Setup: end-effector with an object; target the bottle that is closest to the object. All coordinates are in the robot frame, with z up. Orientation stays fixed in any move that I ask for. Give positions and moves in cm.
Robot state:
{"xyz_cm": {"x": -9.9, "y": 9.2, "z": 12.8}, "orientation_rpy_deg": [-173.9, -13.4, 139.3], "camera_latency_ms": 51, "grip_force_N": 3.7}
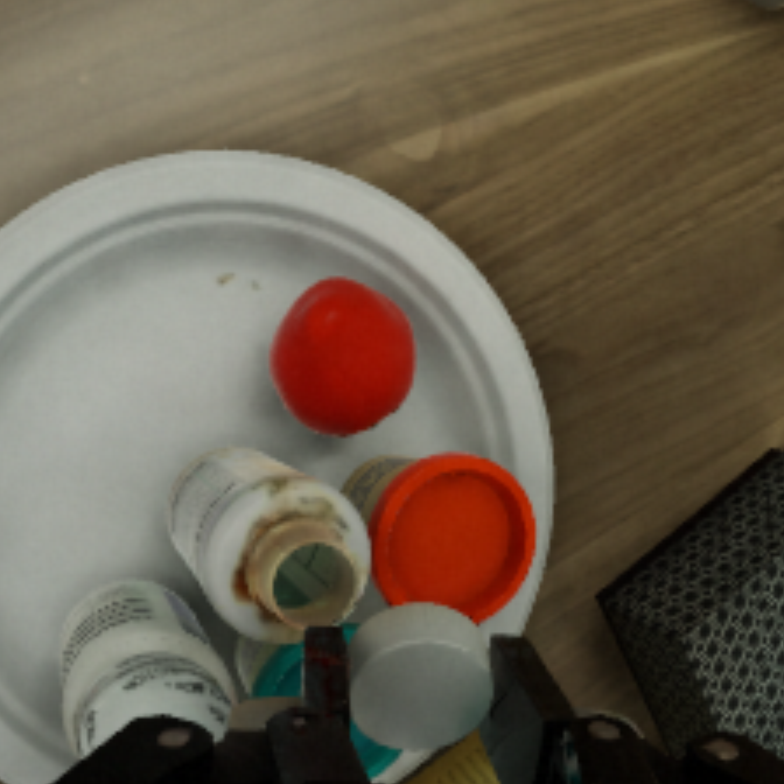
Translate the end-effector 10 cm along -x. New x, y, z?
{"x": -19.9, "y": 9.2, "z": 12.8}
